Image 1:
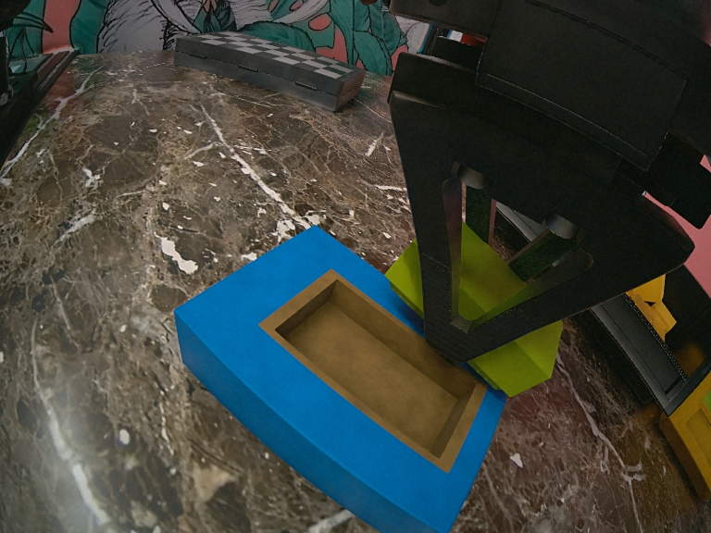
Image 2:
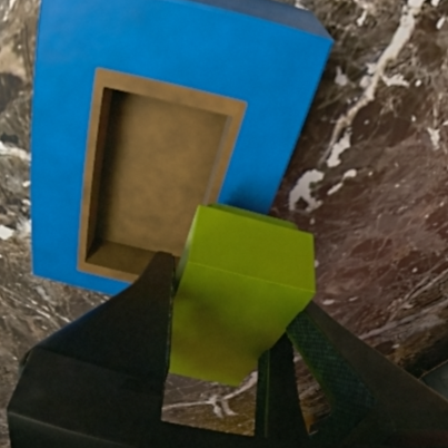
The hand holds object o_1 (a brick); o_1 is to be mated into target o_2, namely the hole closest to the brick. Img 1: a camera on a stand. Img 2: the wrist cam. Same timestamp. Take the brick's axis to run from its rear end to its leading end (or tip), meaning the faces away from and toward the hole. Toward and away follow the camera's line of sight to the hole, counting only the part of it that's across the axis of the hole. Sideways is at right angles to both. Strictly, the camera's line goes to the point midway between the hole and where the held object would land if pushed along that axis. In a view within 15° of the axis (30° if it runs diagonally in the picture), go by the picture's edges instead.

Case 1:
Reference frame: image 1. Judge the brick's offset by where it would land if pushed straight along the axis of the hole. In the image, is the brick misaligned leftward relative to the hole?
No
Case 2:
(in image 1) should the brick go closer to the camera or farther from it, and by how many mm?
closer to the camera, 30 mm
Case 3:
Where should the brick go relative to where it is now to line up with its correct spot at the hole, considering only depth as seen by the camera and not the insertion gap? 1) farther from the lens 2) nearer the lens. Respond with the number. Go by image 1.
2
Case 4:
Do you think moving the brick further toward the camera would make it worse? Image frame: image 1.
No
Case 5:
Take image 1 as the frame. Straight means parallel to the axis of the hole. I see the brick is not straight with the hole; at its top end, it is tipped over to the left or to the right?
It is tipped to the right.
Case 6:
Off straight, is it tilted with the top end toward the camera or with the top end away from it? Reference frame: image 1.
Top toward
